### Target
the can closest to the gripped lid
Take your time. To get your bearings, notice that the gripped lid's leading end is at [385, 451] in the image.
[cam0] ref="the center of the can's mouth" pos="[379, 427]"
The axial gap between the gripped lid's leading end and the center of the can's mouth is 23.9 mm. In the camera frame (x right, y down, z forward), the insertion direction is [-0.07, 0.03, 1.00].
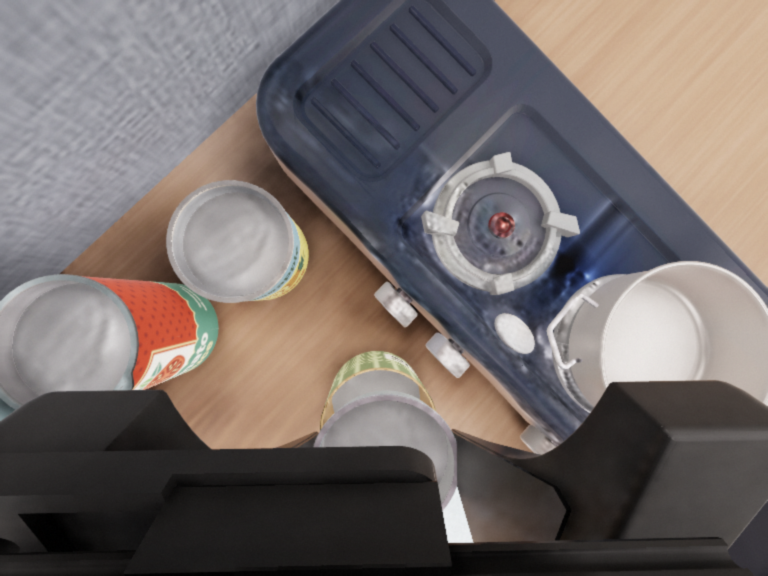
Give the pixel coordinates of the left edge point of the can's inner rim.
[322, 437]
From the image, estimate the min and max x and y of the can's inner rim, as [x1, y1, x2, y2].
[322, 370, 434, 483]
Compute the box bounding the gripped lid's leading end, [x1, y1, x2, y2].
[321, 390, 448, 511]
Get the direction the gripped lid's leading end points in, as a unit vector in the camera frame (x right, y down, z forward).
[-0.02, -0.08, 1.00]
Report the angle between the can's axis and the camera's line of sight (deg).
22.6
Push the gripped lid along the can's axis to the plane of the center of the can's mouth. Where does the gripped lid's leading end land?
[381, 429]
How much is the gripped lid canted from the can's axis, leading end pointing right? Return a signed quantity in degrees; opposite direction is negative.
4.1
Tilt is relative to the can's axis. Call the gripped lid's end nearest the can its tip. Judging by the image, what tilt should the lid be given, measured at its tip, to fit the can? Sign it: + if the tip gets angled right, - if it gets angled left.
-4.1°
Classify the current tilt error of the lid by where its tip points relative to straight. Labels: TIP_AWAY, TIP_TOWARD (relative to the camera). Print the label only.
TIP_TOWARD
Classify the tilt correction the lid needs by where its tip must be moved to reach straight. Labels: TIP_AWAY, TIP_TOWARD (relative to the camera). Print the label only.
TIP_AWAY
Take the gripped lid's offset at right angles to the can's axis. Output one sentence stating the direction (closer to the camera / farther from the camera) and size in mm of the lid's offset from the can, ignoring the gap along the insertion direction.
The lid is 1.7 mm farther from the camera.
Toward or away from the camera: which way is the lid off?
Away from the camera
